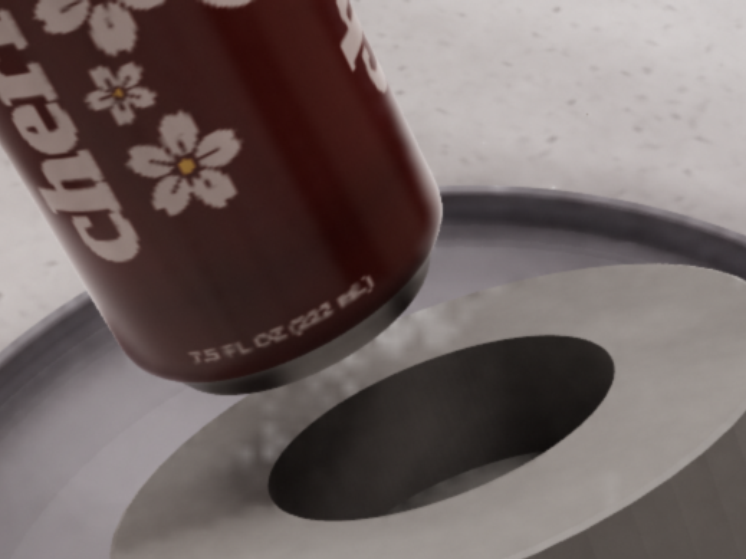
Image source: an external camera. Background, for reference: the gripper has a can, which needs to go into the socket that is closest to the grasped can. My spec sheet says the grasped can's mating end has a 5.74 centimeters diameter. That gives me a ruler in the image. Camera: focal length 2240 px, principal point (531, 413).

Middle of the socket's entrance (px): (440, 423)
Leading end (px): (302, 307)
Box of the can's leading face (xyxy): [173, 223, 434, 399]
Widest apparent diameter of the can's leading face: 287 px
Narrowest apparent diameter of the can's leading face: 130 px
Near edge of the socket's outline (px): (470, 490)
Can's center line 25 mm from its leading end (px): (235, 183)
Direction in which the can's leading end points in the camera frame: [0.37, 0.76, 0.53]
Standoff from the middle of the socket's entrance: 21.3 mm
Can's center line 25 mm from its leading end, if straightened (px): (245, 169)

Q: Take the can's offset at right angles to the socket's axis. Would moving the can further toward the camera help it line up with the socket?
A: Yes

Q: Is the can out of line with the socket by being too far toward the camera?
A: No

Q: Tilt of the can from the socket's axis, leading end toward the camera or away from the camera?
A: Away

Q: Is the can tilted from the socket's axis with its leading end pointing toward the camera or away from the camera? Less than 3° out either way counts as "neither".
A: Away

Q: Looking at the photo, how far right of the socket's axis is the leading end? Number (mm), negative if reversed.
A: -13.6

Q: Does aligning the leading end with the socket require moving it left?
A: No

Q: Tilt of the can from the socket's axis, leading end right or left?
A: Right
